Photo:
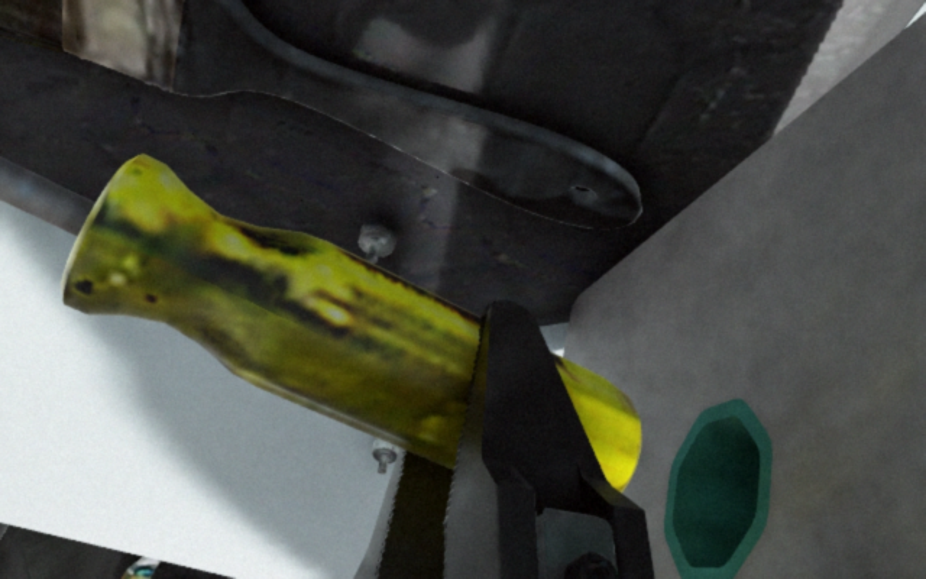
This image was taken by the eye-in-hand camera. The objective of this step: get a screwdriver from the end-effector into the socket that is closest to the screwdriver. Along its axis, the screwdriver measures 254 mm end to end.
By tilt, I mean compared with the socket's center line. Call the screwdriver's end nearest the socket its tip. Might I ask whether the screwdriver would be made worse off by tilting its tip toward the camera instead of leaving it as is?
No
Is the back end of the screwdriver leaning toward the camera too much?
Yes
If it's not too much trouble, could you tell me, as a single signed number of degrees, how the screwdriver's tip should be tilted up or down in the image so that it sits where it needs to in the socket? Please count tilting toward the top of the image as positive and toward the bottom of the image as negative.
+8°
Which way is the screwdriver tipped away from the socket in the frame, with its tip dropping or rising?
dropping
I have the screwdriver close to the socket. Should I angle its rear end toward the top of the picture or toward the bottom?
Bottom
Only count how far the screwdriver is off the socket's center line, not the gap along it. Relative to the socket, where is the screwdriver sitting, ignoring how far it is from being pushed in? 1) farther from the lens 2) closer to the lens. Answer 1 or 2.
2
